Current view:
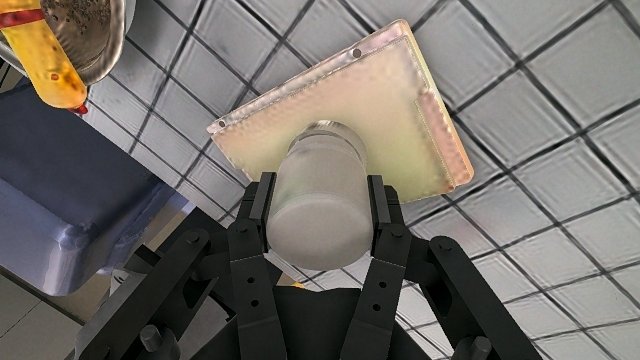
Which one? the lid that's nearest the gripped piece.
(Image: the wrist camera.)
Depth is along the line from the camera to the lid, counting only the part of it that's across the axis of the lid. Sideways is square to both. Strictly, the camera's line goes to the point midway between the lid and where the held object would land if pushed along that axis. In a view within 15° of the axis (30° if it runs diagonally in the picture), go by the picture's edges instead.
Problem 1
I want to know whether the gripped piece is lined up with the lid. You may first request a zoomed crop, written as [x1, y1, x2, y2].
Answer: [210, 60, 410, 260]
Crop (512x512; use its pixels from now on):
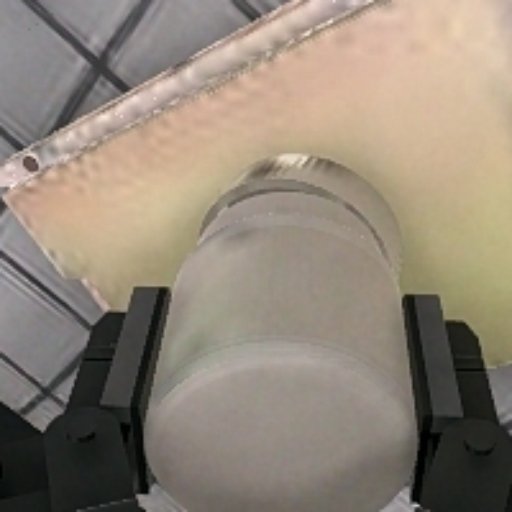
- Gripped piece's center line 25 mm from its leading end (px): (284, 348)
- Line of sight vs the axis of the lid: 38°
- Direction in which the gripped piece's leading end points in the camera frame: [0.03, -0.61, 0.79]
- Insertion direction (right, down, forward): [0.31, -0.57, 0.76]
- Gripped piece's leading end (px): (288, 274)
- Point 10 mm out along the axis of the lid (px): (278, 295)
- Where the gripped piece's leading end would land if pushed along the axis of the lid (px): (298, 256)
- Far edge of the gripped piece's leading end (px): (253, 341)

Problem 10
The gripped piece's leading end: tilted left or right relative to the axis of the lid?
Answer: Left

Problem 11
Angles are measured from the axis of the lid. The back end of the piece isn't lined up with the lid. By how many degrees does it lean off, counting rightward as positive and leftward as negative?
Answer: +15°

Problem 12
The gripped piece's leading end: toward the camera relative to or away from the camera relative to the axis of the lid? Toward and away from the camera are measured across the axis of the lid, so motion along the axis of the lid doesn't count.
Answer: Toward
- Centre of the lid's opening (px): (292, 270)
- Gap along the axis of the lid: 8 mm
